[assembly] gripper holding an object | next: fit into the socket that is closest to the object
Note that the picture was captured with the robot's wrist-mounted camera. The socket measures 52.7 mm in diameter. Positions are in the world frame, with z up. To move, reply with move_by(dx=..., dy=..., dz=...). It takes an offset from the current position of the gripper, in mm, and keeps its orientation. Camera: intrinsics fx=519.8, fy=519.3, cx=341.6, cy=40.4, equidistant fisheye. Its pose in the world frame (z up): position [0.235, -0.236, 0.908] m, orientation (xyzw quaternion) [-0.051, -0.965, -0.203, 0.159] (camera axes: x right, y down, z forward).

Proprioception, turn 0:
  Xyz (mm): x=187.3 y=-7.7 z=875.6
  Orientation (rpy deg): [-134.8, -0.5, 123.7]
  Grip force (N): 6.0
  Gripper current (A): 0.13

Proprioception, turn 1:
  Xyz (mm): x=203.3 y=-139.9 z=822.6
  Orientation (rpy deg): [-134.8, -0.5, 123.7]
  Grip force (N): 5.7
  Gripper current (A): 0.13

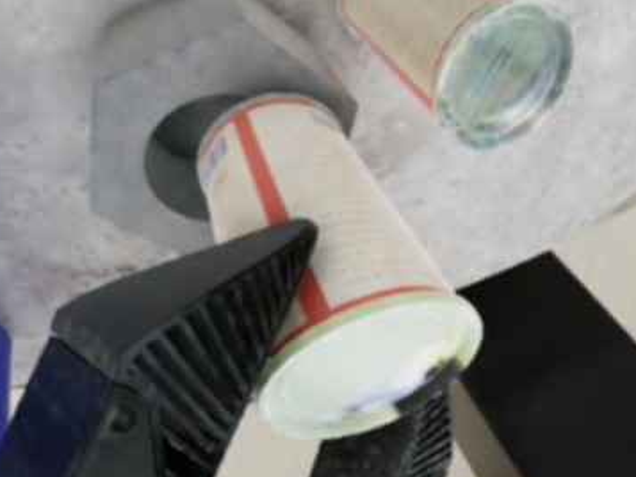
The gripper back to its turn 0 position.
move_by(dx=-16.0, dy=132.2, dz=53.0)

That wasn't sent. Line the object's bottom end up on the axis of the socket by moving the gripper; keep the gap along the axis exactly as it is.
move_by(dx=16.9, dy=0.3, dz=0.0)
